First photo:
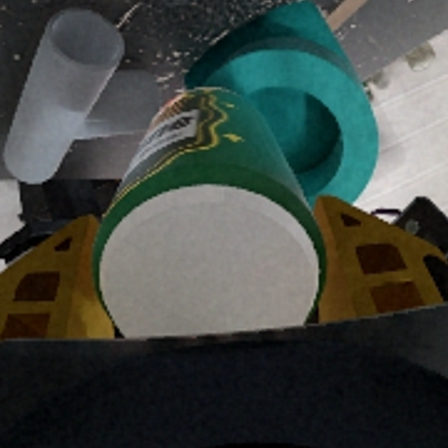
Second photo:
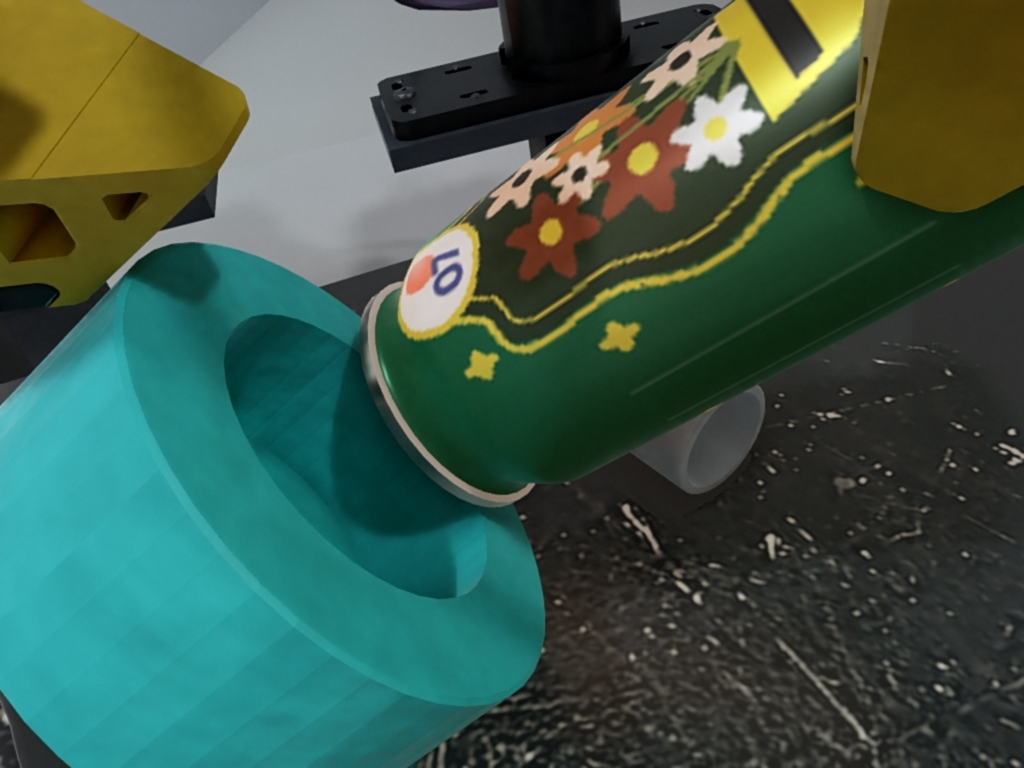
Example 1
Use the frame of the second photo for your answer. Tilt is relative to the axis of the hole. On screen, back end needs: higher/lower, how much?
Higher, 6°
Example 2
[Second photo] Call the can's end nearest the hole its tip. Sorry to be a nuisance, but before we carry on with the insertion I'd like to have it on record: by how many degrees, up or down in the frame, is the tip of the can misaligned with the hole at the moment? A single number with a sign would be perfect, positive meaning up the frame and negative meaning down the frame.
+6°
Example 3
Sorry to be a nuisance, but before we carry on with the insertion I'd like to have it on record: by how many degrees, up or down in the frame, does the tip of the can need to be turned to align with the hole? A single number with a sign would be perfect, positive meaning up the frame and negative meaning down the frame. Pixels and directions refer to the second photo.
-6°
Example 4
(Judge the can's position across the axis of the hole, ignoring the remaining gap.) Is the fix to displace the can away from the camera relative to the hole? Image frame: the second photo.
No
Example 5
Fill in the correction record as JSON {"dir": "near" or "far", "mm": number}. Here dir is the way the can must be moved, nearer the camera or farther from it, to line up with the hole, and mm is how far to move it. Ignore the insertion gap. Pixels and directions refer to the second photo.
{"dir": "near", "mm": 33}
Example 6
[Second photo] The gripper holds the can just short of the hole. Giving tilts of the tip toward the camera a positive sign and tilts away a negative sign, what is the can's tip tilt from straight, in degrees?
-13°
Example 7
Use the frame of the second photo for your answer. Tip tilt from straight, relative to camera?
13° away from the camera.
